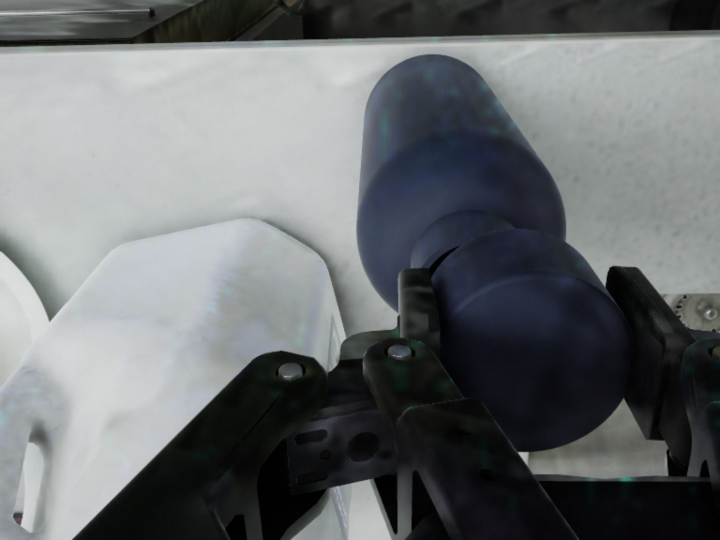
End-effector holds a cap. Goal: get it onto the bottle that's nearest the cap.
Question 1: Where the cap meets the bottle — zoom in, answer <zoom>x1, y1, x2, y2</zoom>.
<zoom>280, 40, 670, 430</zoom>
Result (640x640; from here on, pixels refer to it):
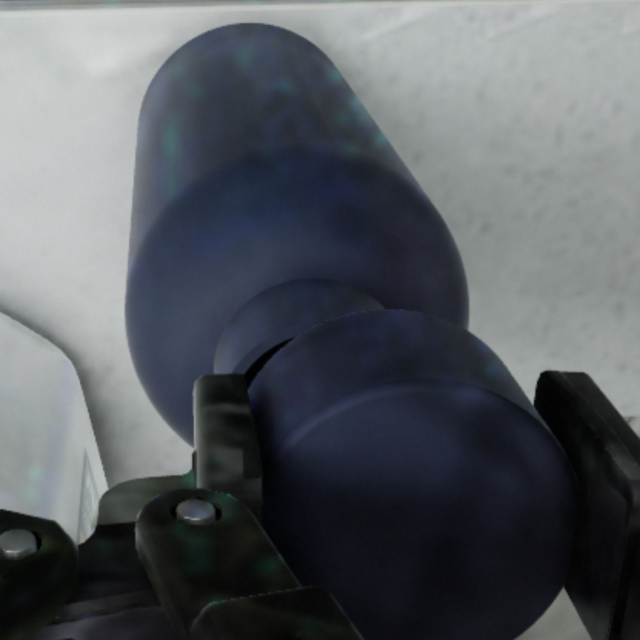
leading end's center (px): (377, 444)
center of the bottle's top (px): (322, 416)
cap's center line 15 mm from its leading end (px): (395, 492)
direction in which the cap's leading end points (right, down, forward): [0.03, -0.38, 0.92]
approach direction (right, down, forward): [0.02, -0.42, 0.91]
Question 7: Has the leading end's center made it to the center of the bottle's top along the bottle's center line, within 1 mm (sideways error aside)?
no
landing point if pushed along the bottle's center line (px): (344, 348)
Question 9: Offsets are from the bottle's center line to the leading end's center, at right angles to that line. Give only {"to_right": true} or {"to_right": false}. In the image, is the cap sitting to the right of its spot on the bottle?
{"to_right": true}
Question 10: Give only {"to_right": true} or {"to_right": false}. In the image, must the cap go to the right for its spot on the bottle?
{"to_right": false}
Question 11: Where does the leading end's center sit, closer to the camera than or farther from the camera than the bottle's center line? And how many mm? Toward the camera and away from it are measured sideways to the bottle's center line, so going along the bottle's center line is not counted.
11.4 mm closer
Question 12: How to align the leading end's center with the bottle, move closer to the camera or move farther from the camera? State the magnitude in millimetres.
11.4 mm farther
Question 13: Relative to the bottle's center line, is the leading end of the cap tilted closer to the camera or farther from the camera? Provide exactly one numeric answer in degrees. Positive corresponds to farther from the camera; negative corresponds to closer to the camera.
2
